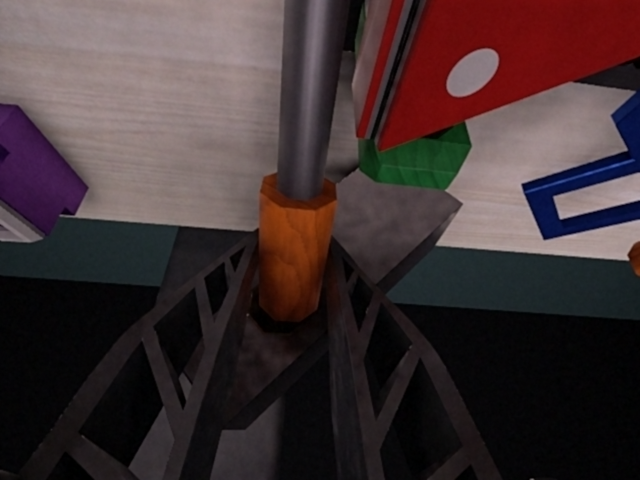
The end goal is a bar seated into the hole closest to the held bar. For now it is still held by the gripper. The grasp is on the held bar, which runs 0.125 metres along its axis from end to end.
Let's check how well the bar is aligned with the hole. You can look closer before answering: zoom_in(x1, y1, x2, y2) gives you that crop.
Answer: zoom_in(190, 90, 460, 360)
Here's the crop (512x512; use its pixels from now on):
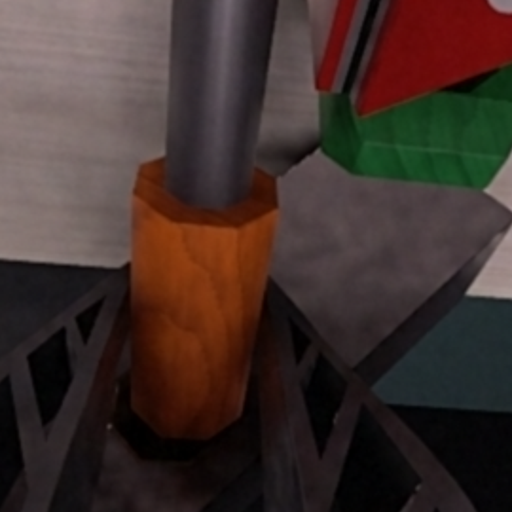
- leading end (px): [187, 395]
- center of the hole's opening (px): [170, 405]
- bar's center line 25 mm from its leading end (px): [199, 274]
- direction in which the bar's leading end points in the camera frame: [-0.12, 0.76, 0.64]
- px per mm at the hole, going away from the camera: 5.8
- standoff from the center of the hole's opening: 4.0 mm
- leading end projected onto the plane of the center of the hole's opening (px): [188, 403]
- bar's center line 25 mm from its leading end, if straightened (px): [177, 324]
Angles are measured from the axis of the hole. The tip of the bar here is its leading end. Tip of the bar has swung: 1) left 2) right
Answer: 1
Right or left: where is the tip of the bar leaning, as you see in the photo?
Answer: left
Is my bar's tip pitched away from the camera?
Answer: No.
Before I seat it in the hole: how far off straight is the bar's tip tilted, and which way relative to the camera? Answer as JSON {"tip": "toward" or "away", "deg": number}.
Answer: {"tip": "toward", "deg": 17.7}
